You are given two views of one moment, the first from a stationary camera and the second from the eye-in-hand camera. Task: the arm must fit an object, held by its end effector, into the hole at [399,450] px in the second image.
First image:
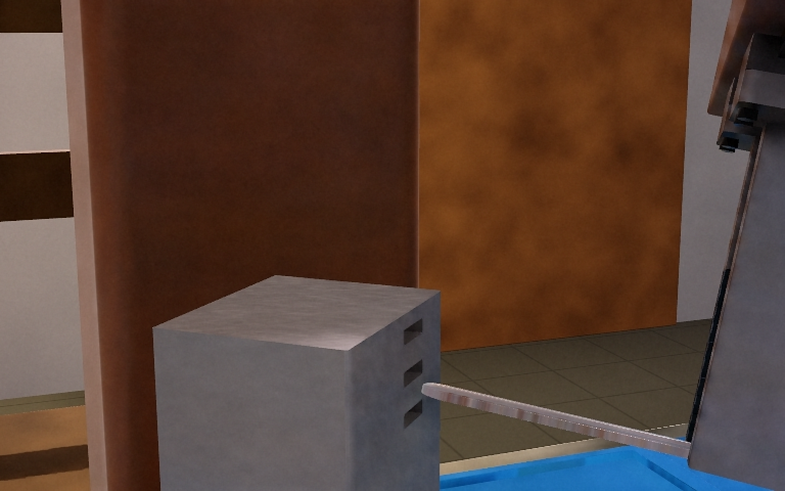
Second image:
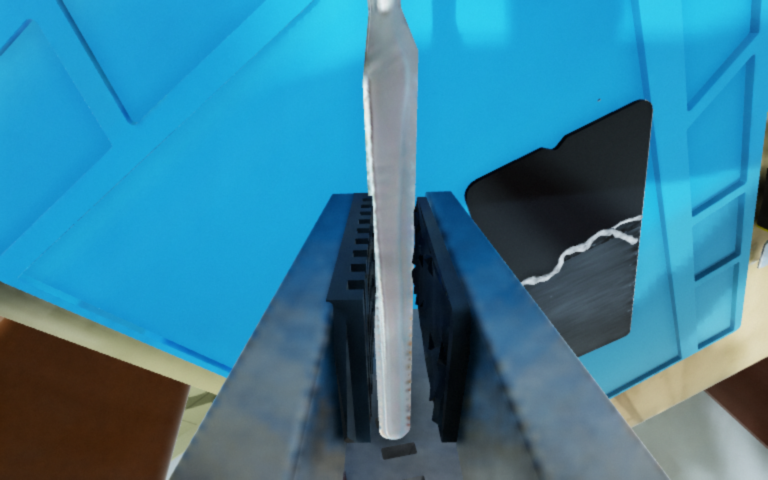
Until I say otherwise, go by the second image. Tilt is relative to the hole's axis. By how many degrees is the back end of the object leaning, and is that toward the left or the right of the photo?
10°, toward the left.

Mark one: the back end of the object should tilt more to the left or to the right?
right

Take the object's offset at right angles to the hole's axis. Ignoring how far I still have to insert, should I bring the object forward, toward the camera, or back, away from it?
I should bring it forward.

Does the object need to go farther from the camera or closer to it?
Closer to the camera, by 2.4 mm.

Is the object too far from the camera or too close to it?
Too far from the camera, by 2.4 mm.

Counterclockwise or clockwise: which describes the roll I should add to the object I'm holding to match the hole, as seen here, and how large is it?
Counterclockwise, 11°.

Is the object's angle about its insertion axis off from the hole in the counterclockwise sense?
No.

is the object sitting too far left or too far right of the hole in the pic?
too far left

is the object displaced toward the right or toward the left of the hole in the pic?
toward the left

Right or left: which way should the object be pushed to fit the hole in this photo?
It should be pushed to the right.

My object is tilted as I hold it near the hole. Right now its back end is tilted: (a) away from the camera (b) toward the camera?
a

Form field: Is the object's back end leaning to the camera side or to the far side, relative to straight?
The back end leans 4° to the far side.

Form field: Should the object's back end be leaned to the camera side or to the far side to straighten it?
The back end should be leaned 4° to the camera side.
